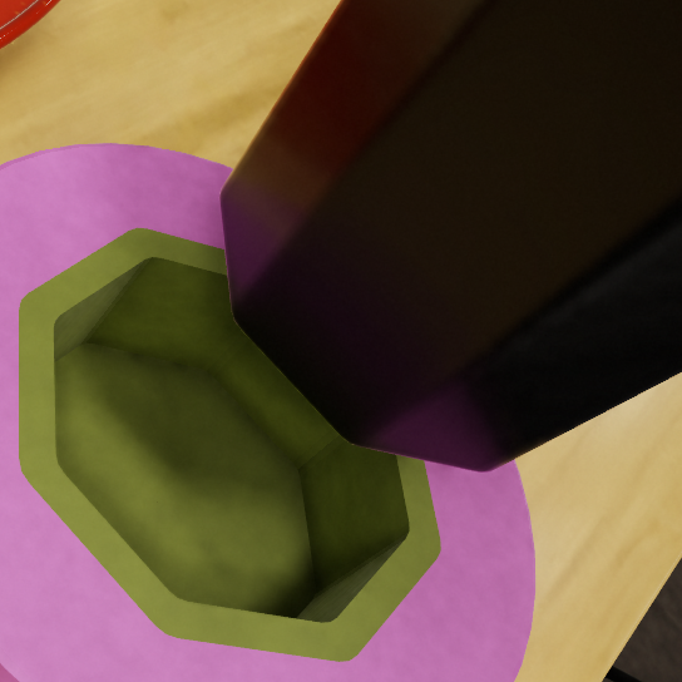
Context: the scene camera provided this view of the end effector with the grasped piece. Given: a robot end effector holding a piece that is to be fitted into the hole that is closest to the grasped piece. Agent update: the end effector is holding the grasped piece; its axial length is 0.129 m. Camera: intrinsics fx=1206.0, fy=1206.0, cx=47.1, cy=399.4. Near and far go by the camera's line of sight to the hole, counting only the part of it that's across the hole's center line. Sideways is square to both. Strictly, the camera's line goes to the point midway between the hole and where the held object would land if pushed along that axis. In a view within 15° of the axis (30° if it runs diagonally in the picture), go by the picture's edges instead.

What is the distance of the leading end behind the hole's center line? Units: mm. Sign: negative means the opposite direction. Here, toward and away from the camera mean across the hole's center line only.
+16.8

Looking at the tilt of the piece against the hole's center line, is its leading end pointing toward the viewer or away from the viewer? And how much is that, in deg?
away, 1 degree
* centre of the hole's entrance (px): [235, 427]
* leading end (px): [384, 299]
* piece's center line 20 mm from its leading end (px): [483, 208]
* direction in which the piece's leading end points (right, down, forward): [-0.38, 0.49, 0.79]
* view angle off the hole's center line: 44 degrees
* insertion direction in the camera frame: [-0.38, 0.50, 0.78]
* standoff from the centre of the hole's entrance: 20.5 mm
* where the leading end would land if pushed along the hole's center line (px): [301, 377]
